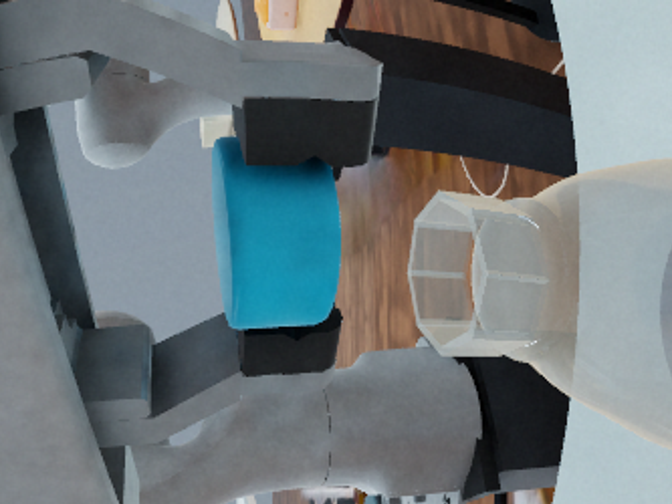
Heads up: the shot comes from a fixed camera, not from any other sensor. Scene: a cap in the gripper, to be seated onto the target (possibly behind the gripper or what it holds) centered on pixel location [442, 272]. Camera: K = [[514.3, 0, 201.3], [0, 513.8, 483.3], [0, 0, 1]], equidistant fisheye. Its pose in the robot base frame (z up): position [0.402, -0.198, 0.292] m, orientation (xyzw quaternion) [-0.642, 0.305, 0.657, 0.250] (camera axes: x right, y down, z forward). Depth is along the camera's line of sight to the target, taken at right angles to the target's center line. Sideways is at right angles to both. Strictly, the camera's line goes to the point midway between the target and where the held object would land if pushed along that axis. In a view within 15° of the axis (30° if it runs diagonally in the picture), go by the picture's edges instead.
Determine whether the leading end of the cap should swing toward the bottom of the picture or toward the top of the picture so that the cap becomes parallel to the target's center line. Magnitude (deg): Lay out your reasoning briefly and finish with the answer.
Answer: Leading end at [314, 229]
10 mm back along its center line: [252, 231]
If it were straight, that would be at [252, 230]
The difference has a component of 1.2 px toward the bottom of the picture
At about 6.19 px/mm, that's 1.2 / 6.19 = 0.2 mm
Its tail end leans asin(0.2 / 10) = 1° that way, so its leading end points toward the top of the picture
Answer: 1° down
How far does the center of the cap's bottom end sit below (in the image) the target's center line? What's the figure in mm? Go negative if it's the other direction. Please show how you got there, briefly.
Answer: Leading end at [314, 229], target at [442, 272]
Gap along the axis ≈ 17.4 mm
Pushed straight on, it lands at [414, 233]
Its miss has a component of 37.5 px toward the top of the picture
Scale that way ≈ 6.12 px/mm
Offset = 37.5 / 6.12 = 6.1 mm
Answer: -6.1
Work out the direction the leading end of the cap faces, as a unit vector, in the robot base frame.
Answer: [0.02, 0.00, -1.00]
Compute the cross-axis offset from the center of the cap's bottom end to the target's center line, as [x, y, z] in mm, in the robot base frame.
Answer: [-2.7, -11.3, 0.0]
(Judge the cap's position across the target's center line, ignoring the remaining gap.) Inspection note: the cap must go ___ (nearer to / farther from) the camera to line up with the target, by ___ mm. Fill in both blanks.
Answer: Nearer to, 9.9 mm
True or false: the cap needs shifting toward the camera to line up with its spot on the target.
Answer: True
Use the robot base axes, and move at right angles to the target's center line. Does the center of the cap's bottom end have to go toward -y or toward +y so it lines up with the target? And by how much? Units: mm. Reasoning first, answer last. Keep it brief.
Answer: Move toward the bottom of the picture ≈ 6.1 mm, along [-0.95, -0.31, 0.00]
Move further from the camera ≈ -9.9 mm, along [-0.31, 0.95, 0.00]
y: 6.1 × -0.31 + -9.9 × 0.95 = -11.3 mm
Answer: 11.3 mm -y
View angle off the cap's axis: 76°
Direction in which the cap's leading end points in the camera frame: [1.00, -0.09, 0.00]
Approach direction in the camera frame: [1.00, -0.08, 0.01]
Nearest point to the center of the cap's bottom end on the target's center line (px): [334, 269]
